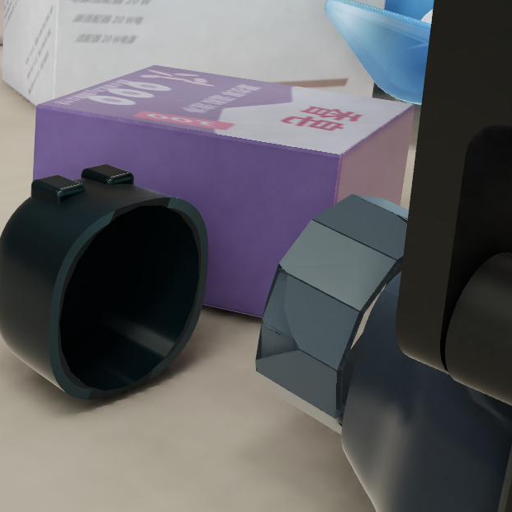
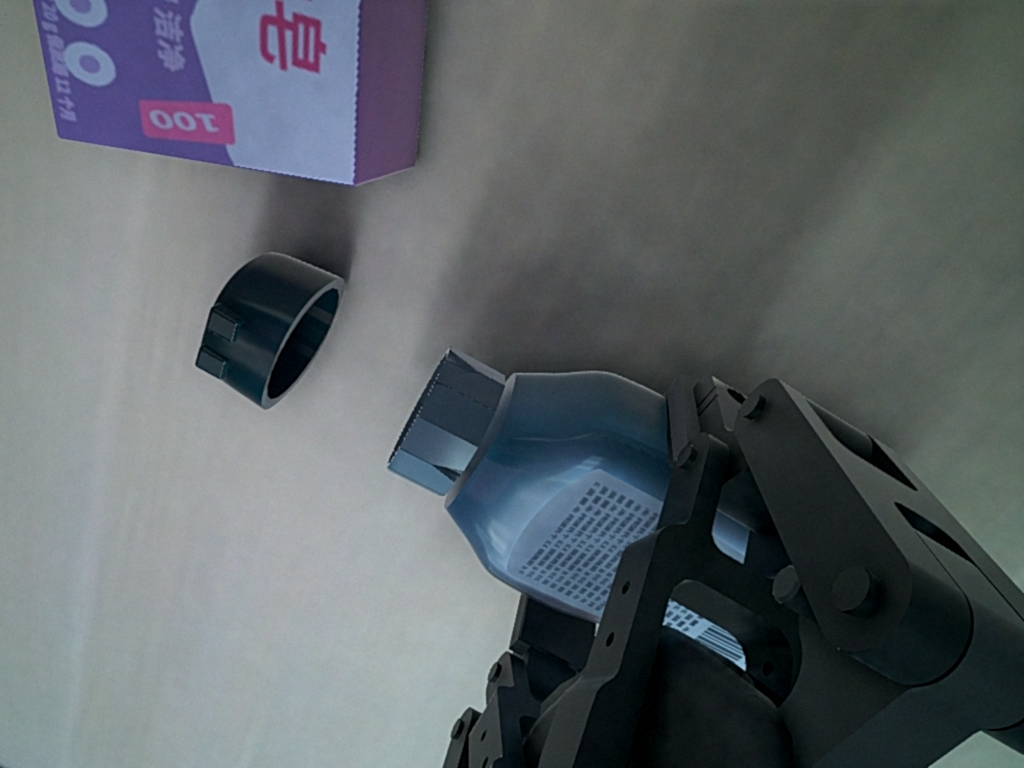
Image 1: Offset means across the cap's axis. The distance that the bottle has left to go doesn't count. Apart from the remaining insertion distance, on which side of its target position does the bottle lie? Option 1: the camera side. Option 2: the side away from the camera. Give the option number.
2
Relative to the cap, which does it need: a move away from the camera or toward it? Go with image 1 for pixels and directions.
toward
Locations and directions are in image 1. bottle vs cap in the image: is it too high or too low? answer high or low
high
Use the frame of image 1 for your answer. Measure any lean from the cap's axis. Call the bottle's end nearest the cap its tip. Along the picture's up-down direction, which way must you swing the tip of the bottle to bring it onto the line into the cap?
Downward
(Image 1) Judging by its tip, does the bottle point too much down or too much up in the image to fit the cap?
up
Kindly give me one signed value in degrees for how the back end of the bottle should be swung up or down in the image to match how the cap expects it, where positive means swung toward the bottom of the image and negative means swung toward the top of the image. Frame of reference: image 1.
-5.1°
